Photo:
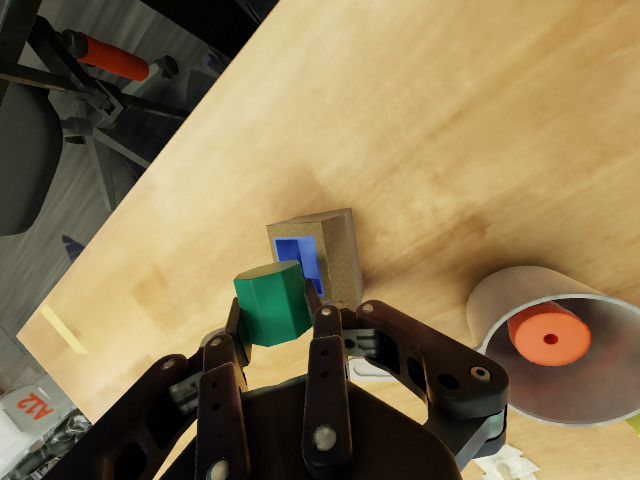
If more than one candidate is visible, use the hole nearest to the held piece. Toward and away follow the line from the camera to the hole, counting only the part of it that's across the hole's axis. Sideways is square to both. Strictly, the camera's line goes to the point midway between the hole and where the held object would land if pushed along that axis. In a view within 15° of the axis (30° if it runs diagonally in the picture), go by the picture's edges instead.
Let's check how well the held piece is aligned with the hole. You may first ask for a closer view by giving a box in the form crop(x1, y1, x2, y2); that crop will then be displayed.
crop(220, 190, 430, 400)
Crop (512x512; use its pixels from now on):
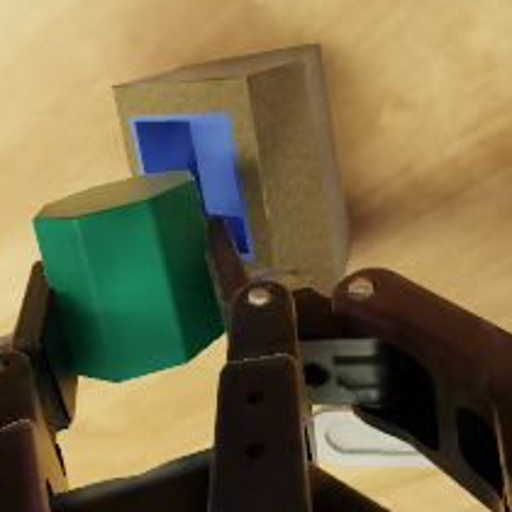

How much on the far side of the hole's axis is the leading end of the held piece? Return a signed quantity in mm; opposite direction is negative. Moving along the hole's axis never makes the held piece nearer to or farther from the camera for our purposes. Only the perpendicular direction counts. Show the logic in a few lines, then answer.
Leading end at [184, 238], hole at [188, 184]
Gap along the axis ≈ 15.9 mm
Pushed straight in, it lands at [224, 217]
Its miss has a component of 18.3 px toward the camera
Scale that way ≈ 2.24 px/mm
Offset = 18.3 / 2.24 = 8.2 mm
Answer: -8.2

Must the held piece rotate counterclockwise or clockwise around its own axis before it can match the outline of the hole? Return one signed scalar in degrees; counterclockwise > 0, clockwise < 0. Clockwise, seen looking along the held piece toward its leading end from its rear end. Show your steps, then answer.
Across its leading end, its midline runs from [168, 170] to [200, 304]
Matched to the hole, that would run from [173, 170] to [195, 304]
So it's rolled about 5° counterclockwise
Answer: -5

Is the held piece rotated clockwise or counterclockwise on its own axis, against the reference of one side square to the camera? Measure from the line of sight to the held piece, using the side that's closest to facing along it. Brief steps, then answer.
Across its leading end, its midline runs from [168, 170] to [200, 304]
Square to the camera, that would run from [152, 176] to [217, 302]
So it's rolled about 20° clockwise
Answer: Clockwise

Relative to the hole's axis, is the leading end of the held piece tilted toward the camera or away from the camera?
Away

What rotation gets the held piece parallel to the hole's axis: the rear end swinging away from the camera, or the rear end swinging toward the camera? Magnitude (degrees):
6 degrees away

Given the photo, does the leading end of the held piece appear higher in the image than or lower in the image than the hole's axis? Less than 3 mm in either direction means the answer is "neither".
Lower

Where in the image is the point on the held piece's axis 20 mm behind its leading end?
[130, 268]

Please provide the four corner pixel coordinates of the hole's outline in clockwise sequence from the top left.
[134, 121], [225, 120], [248, 254], [157, 237]

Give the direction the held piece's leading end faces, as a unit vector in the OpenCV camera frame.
[0.58, -0.21, 0.79]

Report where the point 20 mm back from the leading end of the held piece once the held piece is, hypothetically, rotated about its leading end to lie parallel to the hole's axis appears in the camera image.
[125, 270]

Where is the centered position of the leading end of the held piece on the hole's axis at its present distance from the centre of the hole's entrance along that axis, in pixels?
[147, 202]

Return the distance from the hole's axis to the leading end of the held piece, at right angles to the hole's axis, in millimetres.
15.6

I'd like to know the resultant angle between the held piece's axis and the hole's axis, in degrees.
6
